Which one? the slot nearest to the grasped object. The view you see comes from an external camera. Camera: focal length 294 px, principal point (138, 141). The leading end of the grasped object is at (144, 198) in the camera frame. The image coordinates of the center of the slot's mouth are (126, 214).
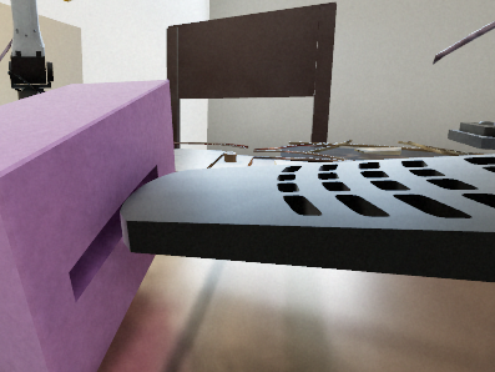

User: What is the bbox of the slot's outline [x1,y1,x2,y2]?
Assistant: [68, 166, 158, 294]
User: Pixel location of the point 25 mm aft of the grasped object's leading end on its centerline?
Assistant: (237, 197)
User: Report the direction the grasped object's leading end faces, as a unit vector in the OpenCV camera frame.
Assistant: [-0.90, 0.09, 0.43]
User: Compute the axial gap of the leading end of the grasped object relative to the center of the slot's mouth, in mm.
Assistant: 3.2
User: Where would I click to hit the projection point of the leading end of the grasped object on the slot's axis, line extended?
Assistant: (137, 216)
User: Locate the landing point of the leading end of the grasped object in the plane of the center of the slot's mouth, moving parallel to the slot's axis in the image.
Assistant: (133, 196)
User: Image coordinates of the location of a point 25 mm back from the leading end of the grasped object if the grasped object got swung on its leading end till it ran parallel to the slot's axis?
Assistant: (238, 210)
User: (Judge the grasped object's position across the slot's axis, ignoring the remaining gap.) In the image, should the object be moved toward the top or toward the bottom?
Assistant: Bottom
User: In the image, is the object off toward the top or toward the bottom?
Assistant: Top
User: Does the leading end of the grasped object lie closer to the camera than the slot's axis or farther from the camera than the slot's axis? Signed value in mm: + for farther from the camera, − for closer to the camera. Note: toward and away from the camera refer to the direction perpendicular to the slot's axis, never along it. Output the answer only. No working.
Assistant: +3.2
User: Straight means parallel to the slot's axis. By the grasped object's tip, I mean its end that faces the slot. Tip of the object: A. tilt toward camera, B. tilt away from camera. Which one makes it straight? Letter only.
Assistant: A
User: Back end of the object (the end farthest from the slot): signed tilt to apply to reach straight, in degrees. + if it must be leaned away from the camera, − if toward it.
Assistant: 4°
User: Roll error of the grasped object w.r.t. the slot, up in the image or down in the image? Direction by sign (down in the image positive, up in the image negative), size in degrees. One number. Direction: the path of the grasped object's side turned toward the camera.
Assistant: -13
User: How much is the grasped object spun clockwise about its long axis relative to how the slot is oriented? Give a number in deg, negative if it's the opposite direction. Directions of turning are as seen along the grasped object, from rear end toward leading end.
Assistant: +13
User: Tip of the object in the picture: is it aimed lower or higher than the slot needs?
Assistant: lower
